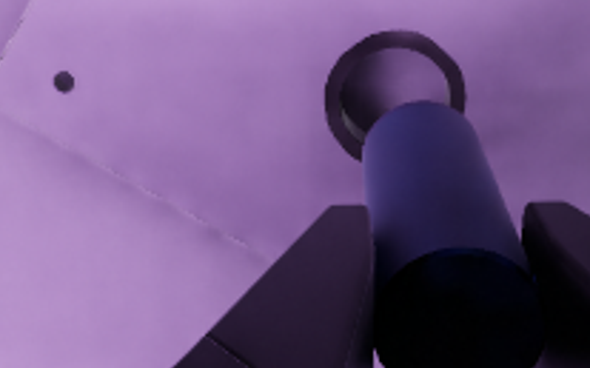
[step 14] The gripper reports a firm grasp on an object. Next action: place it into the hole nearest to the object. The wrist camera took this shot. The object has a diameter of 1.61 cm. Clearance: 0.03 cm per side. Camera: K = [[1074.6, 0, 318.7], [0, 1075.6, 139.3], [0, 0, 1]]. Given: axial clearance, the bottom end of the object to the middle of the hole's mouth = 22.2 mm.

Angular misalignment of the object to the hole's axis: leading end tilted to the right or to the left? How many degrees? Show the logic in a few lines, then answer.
Leading end at [421, 157]
30 mm back along its center line: [441, 245]
If it were straight, that would be at [444, 249]
The difference has a component of 1.6 px to the left
At about 9.31 px/mm, that's 1.6 / 9.31 = 0.2 mm
Its tail end leans asin(0.2 / 30) = 0° that way
=> 0 degrees
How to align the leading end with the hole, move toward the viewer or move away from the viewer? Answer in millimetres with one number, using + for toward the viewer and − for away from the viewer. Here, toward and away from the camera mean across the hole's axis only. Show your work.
Leading end at [421, 157], hole at [395, 102]
Gap along the axis ≈ 22.2 mm
Pushed straight in, it lands at [409, 109]
Its miss has a component of 10.2 px away from the viewer
Scale that way ≈ 6.22 px/mm
Offset = 10.2 / 6.22 = 1.6 mm
=> +1.6
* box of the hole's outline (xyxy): [339, 47, 450, 154]
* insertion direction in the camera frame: [0.01, -0.32, 0.95]
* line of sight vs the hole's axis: 17 degrees
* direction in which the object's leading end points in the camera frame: [0.02, -0.30, 0.95]
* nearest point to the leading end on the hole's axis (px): [404, 149]
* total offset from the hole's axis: 2.6 mm
